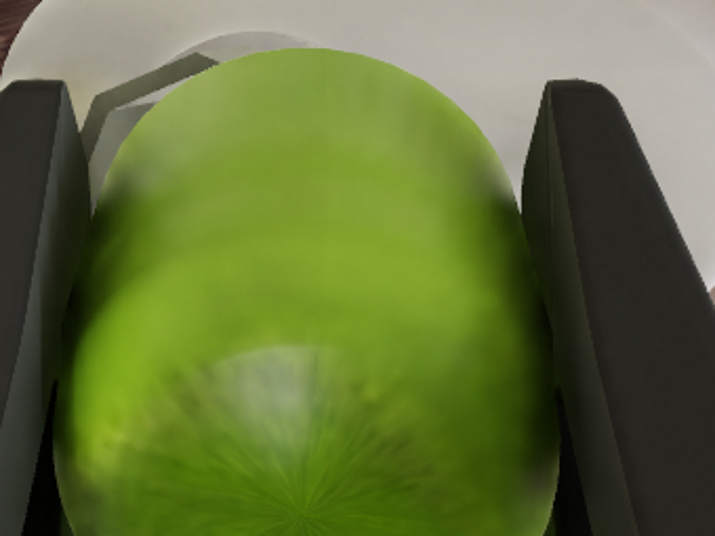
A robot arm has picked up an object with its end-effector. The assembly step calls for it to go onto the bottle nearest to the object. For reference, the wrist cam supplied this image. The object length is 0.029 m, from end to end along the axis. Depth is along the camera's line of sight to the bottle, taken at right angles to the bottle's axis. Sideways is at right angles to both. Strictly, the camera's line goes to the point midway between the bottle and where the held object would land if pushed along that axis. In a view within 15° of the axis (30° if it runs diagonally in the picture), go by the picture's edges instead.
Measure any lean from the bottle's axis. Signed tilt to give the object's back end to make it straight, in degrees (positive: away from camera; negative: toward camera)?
+4°
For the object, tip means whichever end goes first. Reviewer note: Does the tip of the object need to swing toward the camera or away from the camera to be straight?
The tip needs to swing 4° toward the camera.
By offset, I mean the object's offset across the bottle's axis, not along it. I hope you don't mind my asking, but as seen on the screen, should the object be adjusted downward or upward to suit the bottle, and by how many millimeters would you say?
Upward, 5 mm
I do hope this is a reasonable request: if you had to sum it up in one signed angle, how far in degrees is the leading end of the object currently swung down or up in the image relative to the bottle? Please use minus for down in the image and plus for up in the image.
+20°
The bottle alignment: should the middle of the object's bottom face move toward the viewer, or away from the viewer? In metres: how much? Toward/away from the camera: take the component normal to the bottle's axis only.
0.008 m away
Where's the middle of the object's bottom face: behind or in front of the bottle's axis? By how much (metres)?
0.008 m in front
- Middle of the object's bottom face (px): (306, 244)
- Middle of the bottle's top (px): (197, 206)
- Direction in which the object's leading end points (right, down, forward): [0.07, -0.27, 0.96]
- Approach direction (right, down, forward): [0.31, 0.00, 0.95]
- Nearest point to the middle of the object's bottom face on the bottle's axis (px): (152, 225)
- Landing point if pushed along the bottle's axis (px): (339, 223)
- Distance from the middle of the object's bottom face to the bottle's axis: 0.010 m
